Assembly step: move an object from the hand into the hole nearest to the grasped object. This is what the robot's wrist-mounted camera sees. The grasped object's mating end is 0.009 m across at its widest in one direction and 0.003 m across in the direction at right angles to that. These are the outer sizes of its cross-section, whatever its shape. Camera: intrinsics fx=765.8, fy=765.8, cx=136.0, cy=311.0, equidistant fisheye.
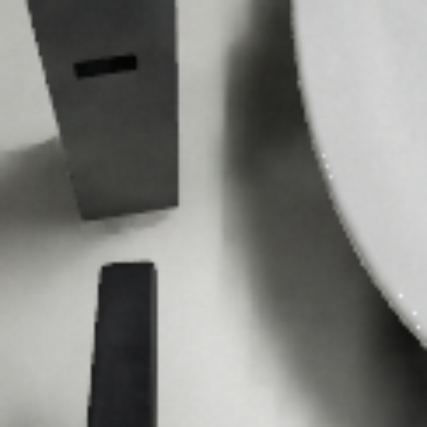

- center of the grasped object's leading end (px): [129, 262]
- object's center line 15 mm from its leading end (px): [124, 356]
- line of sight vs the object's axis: 64°
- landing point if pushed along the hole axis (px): [102, 92]
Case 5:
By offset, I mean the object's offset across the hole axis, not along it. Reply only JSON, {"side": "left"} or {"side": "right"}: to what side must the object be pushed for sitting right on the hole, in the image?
{"side": "right"}
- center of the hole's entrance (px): [105, 66]
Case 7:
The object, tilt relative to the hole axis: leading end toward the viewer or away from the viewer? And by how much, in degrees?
away, 2°
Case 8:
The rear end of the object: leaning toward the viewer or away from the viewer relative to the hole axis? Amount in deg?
toward, 2°
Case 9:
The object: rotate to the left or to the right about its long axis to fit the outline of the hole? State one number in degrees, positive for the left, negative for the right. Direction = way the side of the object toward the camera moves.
-11
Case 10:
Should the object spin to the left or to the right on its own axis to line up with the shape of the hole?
right
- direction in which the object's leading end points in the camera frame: [0.04, -0.92, 0.38]
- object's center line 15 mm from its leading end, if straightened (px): [143, 356]
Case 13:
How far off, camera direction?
6.8 mm too far from the camera.
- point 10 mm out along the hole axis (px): [113, 115]
